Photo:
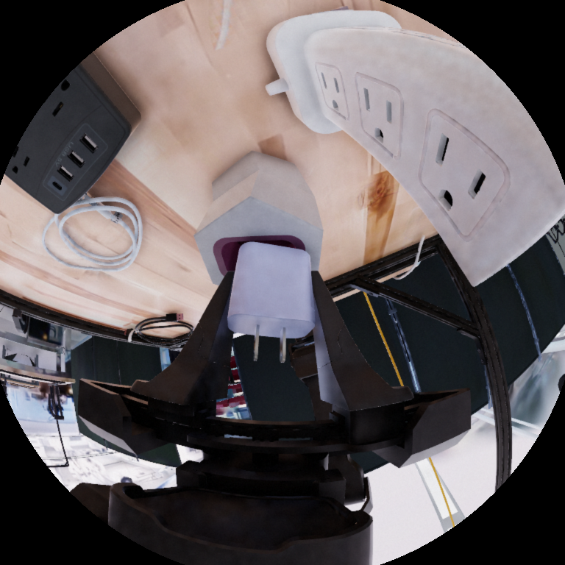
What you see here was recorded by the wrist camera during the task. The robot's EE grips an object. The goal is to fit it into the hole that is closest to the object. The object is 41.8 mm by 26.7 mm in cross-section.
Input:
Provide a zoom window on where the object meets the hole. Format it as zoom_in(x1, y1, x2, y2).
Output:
zoom_in(140, 160, 360, 380)
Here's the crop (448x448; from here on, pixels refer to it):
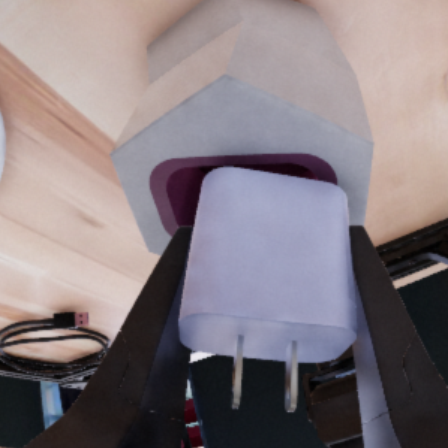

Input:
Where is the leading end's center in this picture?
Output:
(272, 204)

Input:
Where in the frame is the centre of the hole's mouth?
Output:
(243, 204)

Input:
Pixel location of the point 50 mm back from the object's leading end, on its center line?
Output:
(264, 370)

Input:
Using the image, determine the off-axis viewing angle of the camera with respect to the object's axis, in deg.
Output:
50.0°

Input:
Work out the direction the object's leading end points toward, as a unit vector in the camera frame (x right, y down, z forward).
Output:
[0.01, -0.83, 0.56]

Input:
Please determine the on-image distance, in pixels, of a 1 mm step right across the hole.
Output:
3.3

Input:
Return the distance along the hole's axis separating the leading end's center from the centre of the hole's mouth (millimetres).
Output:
2 mm

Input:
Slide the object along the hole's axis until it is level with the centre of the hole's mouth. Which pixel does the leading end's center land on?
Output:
(272, 199)

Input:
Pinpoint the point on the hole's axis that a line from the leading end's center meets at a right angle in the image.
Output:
(243, 209)

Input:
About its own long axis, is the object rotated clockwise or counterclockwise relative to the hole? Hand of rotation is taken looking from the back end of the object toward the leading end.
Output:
Clockwise

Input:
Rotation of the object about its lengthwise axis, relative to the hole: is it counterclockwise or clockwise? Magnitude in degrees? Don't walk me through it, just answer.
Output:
Clockwise, 14.9°

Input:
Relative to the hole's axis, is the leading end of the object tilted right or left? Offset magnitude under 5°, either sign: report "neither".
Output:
neither

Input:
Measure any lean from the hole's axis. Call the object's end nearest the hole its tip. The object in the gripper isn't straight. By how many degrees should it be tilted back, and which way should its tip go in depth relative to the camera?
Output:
7.0°, tip away from the camera

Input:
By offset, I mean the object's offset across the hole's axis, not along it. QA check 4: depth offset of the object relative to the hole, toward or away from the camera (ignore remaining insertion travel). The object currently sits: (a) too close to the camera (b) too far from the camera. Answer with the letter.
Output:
a

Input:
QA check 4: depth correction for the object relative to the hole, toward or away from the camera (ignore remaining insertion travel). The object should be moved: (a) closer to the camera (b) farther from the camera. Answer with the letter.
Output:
b

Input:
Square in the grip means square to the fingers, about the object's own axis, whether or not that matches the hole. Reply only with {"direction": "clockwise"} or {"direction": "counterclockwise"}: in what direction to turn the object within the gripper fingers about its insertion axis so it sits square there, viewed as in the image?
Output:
{"direction": "counterclockwise"}
